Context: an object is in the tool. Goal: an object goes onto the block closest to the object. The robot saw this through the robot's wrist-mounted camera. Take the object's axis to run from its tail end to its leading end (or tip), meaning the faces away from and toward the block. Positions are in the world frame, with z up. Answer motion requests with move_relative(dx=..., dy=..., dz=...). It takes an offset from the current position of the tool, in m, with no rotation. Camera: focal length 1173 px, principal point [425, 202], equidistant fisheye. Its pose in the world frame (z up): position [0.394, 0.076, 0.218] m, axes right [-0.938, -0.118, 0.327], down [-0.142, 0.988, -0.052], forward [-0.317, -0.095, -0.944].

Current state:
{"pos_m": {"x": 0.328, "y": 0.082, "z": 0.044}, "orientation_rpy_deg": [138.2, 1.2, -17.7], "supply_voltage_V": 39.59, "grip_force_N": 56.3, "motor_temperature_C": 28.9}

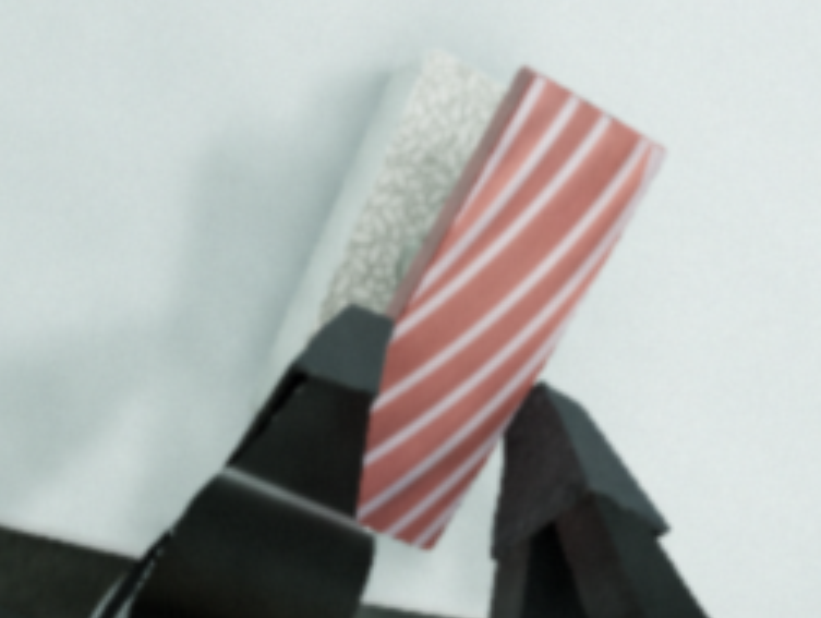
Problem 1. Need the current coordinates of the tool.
{"x": 0.328, "y": 0.082, "z": 0.044}
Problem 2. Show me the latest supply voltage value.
39.59 V
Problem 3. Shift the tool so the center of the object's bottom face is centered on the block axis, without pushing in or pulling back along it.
move_relative(dx=0.000, dy=-0.006, dz=0.000)
